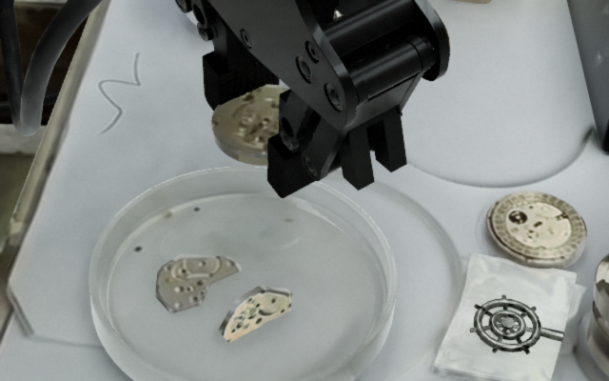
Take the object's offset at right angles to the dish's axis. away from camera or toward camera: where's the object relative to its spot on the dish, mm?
away from camera, 24.9 mm

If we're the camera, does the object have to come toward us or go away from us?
toward us

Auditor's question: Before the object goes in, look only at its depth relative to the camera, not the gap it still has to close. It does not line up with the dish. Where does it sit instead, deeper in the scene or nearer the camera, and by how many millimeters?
Deeper in the scene, 24.9 mm

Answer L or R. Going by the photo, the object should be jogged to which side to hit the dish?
L

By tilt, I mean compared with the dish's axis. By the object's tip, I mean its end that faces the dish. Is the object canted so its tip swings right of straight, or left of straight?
Right

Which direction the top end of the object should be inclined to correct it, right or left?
It should be inclined to the right.

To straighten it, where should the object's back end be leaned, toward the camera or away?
It should be leaned away from the camera.
